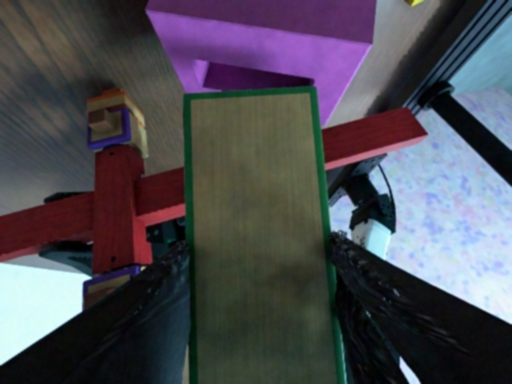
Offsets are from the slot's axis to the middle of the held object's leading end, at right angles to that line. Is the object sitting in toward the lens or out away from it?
in
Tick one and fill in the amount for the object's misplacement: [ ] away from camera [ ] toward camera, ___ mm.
Toward camera, 13.8 mm
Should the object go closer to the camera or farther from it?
Farther
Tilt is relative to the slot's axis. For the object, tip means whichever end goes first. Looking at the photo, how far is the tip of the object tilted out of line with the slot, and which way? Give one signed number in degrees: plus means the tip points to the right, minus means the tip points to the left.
-15.8°
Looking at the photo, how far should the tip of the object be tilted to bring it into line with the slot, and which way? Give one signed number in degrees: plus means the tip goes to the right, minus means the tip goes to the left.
15.8°
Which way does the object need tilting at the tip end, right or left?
Right
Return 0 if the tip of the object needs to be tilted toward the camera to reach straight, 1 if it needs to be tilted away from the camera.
1
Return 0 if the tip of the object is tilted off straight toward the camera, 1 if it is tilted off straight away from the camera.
0
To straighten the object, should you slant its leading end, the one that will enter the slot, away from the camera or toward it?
away
